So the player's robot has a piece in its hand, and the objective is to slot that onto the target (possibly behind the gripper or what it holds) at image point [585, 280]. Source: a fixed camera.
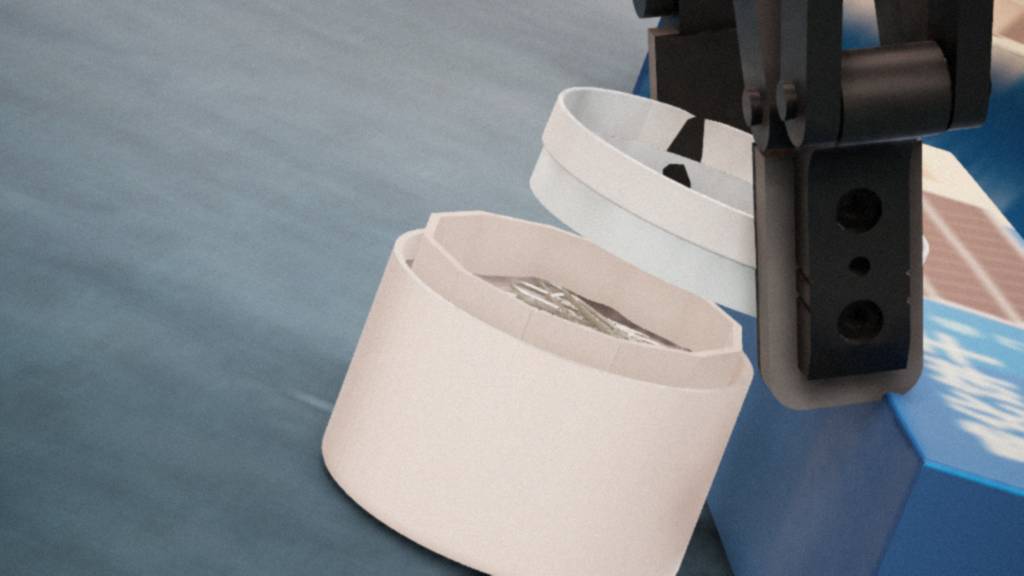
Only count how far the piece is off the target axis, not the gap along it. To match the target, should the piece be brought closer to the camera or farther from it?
Closer
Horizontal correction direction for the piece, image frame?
left
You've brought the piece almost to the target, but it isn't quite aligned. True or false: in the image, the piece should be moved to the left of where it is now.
True
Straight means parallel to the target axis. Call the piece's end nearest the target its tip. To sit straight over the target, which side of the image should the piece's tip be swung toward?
Right
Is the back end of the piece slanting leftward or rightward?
It slants rightward.
